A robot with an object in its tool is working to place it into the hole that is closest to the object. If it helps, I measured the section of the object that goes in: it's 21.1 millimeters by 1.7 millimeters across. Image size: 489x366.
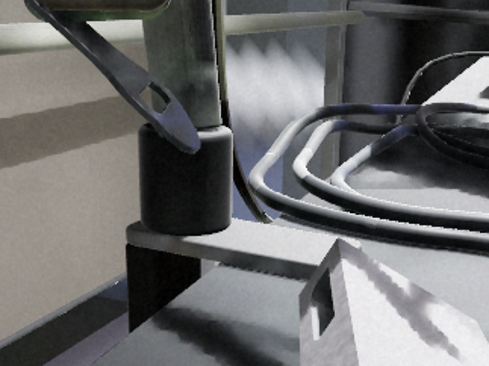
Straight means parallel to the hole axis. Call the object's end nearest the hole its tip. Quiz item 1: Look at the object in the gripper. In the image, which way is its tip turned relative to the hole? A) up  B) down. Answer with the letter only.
B
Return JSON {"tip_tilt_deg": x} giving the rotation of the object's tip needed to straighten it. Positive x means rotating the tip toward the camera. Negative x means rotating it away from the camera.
{"tip_tilt_deg": 6}
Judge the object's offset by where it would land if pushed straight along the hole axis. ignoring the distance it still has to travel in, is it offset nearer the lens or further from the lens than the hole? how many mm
nearer the lens, 4.2 mm
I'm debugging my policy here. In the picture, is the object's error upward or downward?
Upward
